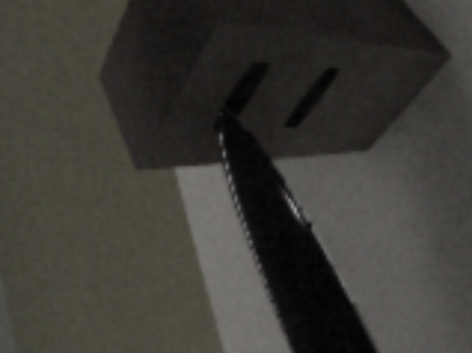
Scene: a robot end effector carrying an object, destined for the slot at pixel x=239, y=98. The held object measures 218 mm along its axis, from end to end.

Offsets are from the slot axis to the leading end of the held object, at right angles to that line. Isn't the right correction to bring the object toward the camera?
No
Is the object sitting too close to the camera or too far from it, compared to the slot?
Too close
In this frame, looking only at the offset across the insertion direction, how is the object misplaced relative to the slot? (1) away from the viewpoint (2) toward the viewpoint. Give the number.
2
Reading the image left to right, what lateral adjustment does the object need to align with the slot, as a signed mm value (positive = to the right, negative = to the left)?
+4.9 mm
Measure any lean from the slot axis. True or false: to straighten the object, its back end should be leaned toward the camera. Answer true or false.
false
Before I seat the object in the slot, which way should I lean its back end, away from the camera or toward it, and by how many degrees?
Away from the camera, by 4 degrees.
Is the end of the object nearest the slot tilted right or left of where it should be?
right
